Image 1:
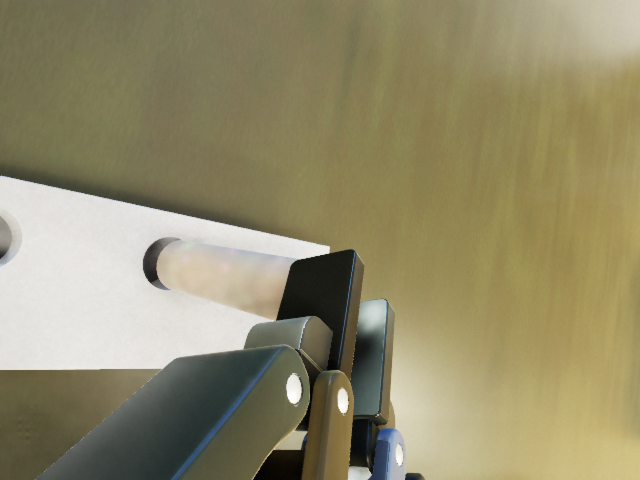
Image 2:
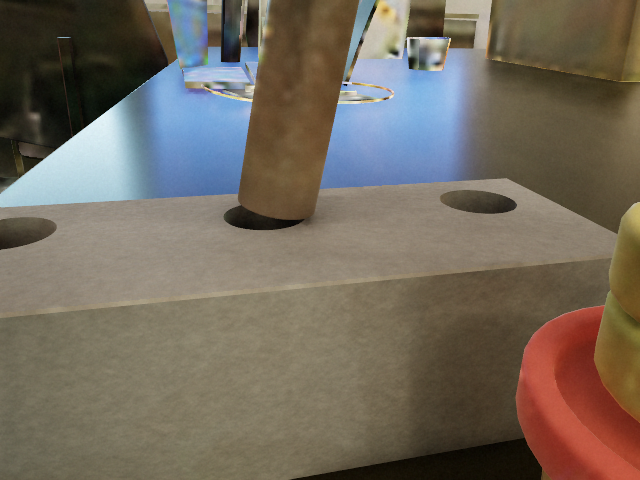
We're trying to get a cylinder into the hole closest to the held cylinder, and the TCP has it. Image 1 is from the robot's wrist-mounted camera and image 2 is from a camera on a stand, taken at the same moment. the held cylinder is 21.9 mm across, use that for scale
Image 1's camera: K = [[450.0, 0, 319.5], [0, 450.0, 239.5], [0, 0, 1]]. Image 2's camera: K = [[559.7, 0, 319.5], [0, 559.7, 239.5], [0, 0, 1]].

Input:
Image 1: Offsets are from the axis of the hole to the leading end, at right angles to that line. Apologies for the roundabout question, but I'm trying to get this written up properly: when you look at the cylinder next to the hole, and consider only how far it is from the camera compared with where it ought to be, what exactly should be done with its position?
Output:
Move it closer to the camera

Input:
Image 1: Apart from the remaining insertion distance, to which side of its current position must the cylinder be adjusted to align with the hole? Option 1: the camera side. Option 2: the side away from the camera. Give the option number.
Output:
1

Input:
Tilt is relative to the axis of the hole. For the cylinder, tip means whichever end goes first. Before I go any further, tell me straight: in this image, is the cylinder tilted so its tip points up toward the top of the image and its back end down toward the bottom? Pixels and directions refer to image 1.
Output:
Yes

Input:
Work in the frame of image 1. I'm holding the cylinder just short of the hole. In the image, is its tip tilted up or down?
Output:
Up

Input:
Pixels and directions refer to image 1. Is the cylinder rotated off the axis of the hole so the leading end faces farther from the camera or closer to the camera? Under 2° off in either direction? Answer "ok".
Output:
Closer
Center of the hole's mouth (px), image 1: (169, 263)
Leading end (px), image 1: (179, 265)
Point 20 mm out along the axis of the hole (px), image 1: (188, 265)
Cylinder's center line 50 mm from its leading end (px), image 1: (255, 282)
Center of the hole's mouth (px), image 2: (265, 215)
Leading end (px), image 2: (276, 204)
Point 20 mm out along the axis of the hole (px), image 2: (263, 145)
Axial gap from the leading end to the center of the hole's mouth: 3.0 mm
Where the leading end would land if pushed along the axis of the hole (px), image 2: (276, 214)
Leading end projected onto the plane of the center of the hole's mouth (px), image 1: (177, 264)

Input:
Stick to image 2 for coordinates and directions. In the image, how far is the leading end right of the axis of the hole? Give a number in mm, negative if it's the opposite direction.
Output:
+3.3

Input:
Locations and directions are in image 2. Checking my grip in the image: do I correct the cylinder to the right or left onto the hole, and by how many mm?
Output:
Left, 3.3 mm
